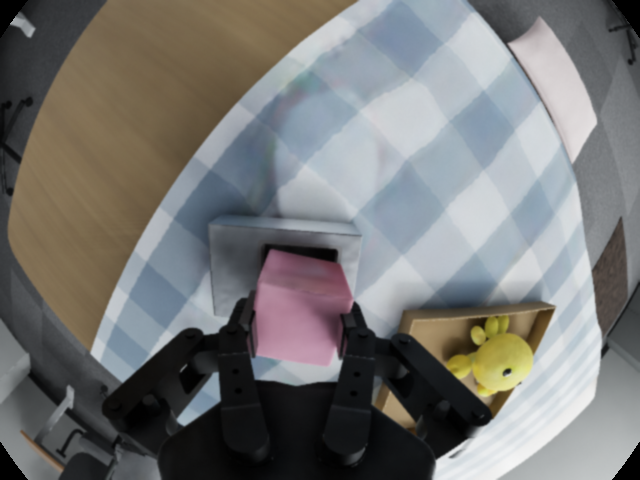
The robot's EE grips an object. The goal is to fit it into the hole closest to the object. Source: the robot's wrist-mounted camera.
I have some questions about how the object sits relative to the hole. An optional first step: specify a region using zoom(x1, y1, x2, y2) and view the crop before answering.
zoom(190, 200, 350, 360)
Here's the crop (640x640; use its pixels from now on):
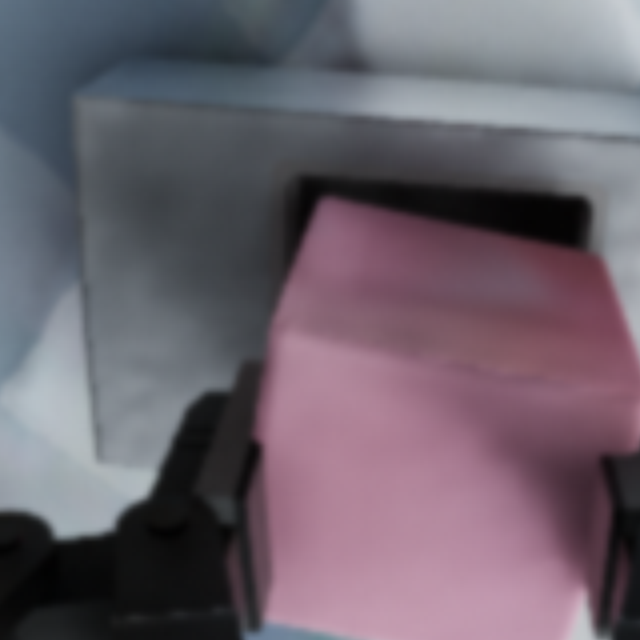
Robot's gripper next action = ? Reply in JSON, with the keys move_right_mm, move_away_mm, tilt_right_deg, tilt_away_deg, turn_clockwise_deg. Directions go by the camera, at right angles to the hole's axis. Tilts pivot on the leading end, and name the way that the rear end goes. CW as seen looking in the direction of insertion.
{"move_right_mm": -1.1, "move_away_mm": -4.7, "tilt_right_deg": -1, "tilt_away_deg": 0, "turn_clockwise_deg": -9}
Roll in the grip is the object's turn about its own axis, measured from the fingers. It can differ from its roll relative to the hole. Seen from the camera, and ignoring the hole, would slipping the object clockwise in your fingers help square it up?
No
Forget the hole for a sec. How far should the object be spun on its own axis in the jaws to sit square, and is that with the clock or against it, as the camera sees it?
11 degrees against the clock
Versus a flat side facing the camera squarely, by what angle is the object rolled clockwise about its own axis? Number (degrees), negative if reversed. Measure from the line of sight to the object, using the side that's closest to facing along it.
10
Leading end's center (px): (434, 352)
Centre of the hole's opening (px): (430, 325)
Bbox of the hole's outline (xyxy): [284, 173, 594, 458]
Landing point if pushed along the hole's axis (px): (434, 350)
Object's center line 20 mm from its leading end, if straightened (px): (429, 410)
